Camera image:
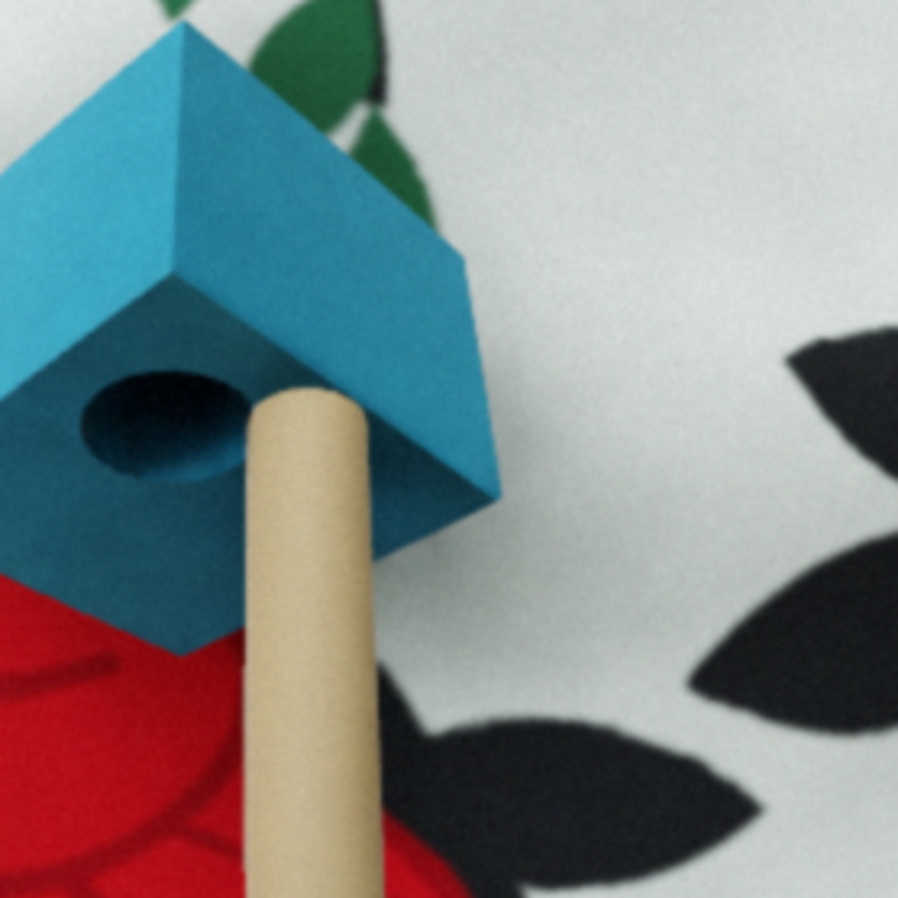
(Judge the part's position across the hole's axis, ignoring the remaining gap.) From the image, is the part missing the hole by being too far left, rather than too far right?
No
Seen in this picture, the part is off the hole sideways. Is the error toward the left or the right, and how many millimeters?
Toward the right, 9 mm
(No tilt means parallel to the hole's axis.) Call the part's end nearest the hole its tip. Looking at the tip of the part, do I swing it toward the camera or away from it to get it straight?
Away
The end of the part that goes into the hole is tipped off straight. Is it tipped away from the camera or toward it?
toward
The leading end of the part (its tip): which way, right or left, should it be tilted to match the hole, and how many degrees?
Left, 2°
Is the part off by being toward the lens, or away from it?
Toward the lens, 3 mm.
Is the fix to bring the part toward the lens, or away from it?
Away from the lens, 3 mm.
